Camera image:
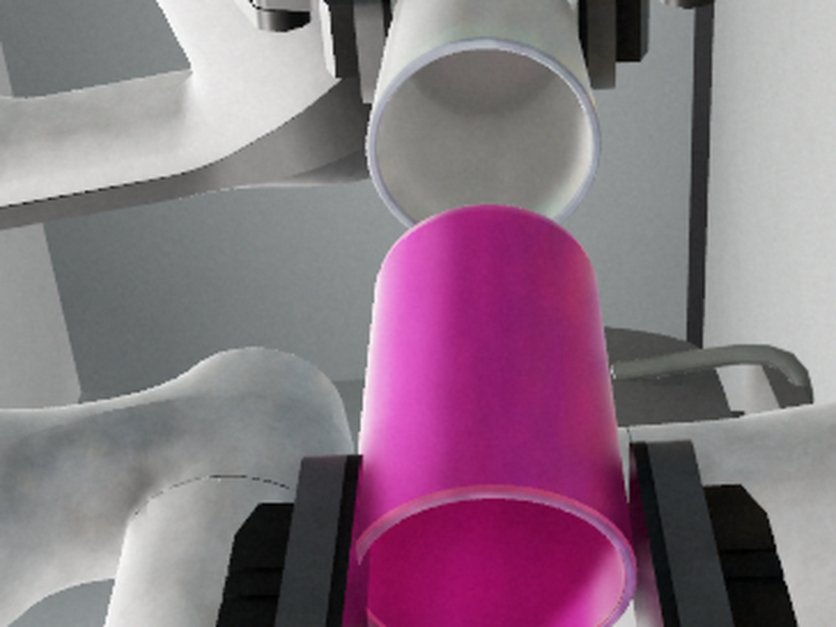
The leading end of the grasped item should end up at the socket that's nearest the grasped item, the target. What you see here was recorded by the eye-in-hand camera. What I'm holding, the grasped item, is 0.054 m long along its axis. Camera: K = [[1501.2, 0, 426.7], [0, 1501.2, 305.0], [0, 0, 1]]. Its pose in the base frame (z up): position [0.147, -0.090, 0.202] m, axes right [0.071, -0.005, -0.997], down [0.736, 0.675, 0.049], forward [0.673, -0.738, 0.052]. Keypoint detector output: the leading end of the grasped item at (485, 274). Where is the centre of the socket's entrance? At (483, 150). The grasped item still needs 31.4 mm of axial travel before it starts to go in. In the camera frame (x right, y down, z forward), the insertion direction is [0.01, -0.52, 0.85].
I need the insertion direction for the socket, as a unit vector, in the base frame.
[0.19, -0.98, 0.01]
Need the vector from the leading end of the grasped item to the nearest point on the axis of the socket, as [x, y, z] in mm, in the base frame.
[-3.6, -0.7, -0.5]
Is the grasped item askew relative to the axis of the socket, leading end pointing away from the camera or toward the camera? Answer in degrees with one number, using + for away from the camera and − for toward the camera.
-11
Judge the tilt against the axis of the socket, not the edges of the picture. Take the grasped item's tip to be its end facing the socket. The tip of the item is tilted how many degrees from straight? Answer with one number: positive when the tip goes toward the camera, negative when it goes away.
+11°
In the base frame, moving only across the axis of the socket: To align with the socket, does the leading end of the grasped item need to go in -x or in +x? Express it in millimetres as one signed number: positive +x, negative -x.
-4
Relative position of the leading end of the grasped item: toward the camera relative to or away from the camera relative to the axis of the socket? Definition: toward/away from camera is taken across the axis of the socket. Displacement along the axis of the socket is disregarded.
Away
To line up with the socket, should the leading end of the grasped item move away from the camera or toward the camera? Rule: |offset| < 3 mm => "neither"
Toward
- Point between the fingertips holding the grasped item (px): (499, 544)
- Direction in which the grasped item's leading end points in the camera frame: [0.00, -0.68, 0.73]
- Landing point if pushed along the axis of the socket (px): (481, 172)
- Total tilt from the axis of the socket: 11 degrees
